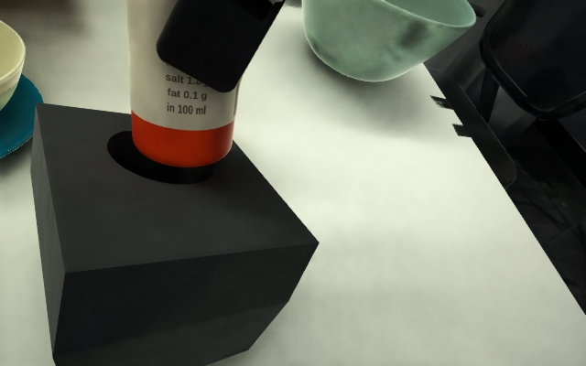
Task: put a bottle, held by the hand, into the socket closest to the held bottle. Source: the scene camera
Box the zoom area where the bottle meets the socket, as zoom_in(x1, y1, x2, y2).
zoom_in(80, 10, 290, 220)
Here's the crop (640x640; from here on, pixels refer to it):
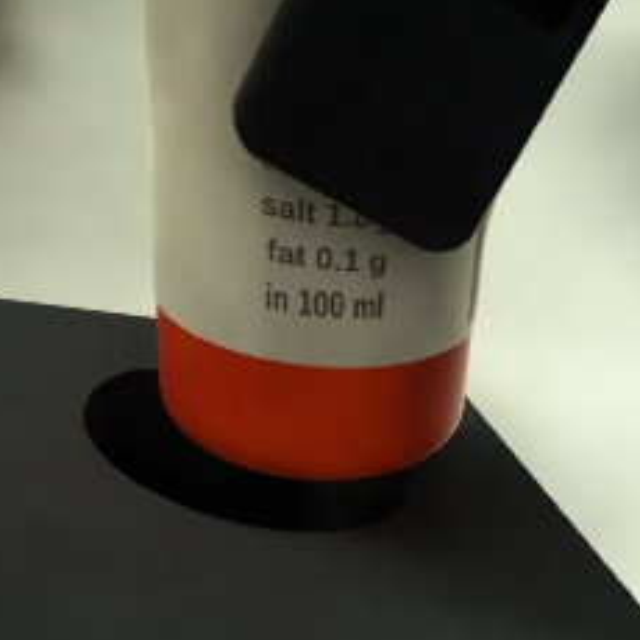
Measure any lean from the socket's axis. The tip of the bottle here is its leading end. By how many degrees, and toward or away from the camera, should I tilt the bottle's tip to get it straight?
4 degrees, toward the camera.
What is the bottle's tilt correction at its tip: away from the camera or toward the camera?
The tip needs 4° toward the camera.
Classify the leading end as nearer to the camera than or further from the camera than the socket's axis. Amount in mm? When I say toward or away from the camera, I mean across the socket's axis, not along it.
further, 2 mm
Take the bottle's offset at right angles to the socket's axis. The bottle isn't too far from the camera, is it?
Yes, it is.
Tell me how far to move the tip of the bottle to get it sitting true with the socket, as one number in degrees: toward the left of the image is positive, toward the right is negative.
11°
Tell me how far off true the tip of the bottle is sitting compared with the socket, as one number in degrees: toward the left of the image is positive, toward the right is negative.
-11°
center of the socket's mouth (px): (257,441)
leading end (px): (315,416)
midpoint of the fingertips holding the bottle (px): (350,146)
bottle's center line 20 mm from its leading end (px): (323,250)
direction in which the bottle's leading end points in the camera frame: [-0.19, 0.82, 0.54]
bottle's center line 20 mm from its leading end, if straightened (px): (361,254)
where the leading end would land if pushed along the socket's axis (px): (307,448)
